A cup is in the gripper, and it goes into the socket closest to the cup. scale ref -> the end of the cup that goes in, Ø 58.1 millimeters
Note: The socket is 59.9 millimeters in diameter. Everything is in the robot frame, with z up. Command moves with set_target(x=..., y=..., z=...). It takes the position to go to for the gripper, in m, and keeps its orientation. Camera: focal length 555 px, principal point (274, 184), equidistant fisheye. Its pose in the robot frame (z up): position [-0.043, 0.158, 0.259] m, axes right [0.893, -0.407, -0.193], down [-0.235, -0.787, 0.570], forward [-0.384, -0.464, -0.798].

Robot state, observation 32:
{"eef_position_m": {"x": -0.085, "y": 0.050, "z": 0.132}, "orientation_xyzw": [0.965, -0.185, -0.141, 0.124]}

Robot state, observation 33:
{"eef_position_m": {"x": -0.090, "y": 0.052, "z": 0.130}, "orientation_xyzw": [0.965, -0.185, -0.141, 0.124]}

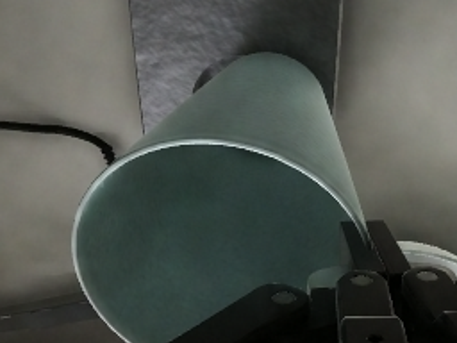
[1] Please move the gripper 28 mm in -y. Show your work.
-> Now at {"x": -0.090, "y": 0.052, "z": 0.130}
Move by {"x": 0.000, "y": -0.028, "z": 0.000}
x: -0.090 + 0.000 = -0.090
y: 0.052 - 0.028 = 0.024
z: 0.130 + 0.000 = 0.130
Final answer: set_target(x=-0.090, y=0.024, z=0.130)

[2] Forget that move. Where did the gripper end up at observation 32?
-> {"x": -0.085, "y": 0.050, "z": 0.132}

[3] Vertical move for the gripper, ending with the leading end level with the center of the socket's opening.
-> set_target(x=-0.090, y=0.052, z=0.125)
